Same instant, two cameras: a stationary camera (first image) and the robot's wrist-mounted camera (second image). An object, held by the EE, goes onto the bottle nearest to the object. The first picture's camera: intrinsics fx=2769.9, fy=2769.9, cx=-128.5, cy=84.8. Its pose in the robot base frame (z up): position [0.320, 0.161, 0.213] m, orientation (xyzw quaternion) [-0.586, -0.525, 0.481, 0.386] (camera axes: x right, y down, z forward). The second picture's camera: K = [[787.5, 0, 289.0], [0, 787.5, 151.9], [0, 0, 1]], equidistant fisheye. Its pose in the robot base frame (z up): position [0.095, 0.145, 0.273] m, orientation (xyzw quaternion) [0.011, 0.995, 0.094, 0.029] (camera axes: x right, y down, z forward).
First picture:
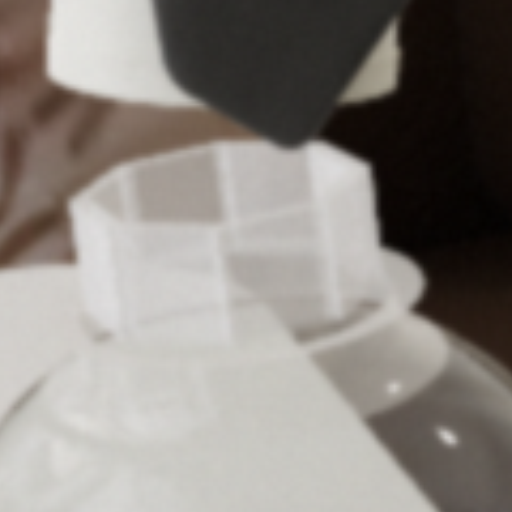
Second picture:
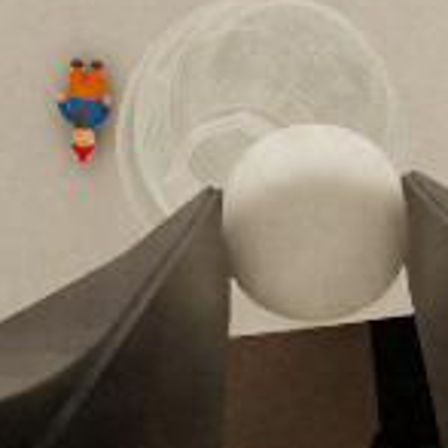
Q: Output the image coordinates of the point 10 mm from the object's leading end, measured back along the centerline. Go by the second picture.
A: (316, 239)
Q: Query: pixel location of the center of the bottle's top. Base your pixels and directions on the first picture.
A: (217, 183)
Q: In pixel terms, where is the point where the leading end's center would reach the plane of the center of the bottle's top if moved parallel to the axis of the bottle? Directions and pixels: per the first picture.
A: (228, 135)
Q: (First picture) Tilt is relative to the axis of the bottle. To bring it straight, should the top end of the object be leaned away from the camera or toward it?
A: Lean it 4.4 degrees toward the camera.
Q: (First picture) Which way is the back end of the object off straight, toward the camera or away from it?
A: Away from the camera, by 4.4°.
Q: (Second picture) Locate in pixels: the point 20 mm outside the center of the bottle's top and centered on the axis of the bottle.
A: (215, 223)
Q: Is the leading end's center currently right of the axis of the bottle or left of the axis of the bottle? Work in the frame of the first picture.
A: Right
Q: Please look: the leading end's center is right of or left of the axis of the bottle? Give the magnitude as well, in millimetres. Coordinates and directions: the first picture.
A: Right, 1 mm
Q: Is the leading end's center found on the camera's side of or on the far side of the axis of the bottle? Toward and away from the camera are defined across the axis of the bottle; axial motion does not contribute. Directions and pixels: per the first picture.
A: Far side
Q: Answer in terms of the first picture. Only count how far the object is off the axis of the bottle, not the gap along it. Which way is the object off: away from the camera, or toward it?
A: away
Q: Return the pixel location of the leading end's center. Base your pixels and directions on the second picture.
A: (313, 210)
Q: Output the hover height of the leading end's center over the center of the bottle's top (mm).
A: 5 mm
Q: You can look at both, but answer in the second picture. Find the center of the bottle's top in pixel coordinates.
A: (233, 189)
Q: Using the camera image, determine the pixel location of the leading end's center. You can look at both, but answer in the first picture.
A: (220, 75)
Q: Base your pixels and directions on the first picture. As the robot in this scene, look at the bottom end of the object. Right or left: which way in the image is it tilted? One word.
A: left
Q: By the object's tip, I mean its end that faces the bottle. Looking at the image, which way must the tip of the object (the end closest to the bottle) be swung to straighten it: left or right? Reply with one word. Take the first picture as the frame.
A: right
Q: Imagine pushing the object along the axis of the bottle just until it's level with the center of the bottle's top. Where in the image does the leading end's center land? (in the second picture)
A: (314, 202)
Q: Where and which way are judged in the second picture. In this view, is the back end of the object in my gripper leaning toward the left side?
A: No
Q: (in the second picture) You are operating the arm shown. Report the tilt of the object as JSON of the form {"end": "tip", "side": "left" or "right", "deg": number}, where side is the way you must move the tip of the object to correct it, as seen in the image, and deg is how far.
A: {"end": "tip", "side": "right", "deg": 3.9}
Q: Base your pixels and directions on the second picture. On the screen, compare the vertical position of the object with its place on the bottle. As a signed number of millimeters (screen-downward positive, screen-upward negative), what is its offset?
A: +2 mm
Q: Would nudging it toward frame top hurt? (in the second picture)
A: No
